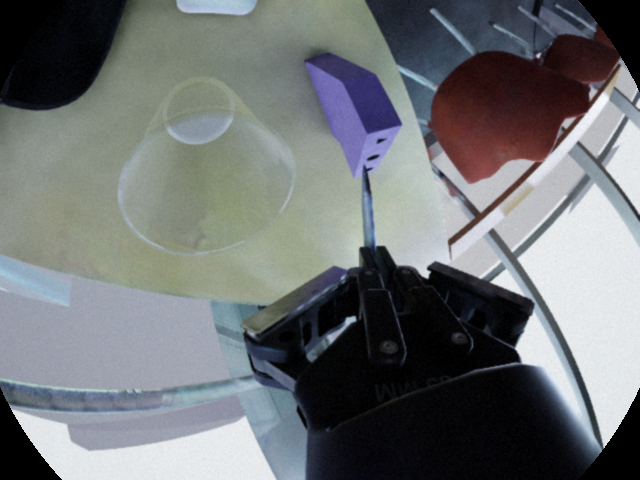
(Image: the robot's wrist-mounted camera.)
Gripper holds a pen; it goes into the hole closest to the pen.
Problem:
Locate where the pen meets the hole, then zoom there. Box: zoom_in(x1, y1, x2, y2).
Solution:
zoom_in(310, 110, 410, 210)
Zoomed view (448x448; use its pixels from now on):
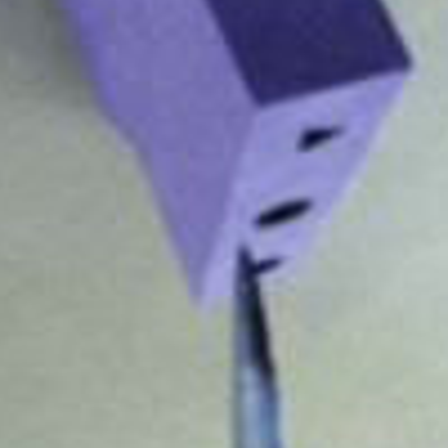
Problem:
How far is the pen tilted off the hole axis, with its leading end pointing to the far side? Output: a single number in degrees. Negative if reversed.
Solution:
17
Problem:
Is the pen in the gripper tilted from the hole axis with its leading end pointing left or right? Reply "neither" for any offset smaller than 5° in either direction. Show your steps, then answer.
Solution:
Leading end at (242, 242)
30 mm back along its center line: (255, 395)
If it were straight, that would be at (301, 396)
The difference has a component of 41.3 px left
At about 5.73 px/mm, that's 41.3 / 5.73 = 7.2 mm
Its back end leans asin(7.2 / 30) = 14° that way, so its leading end points right
Answer: Right
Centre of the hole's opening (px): (283, 213)
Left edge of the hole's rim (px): (254, 224)
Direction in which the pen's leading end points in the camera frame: [-0.01, -0.98, 0.21]
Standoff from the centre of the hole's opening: 2.8 mm
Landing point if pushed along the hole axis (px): (236, 228)
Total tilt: 22°
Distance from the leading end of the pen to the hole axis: 9.2 mm
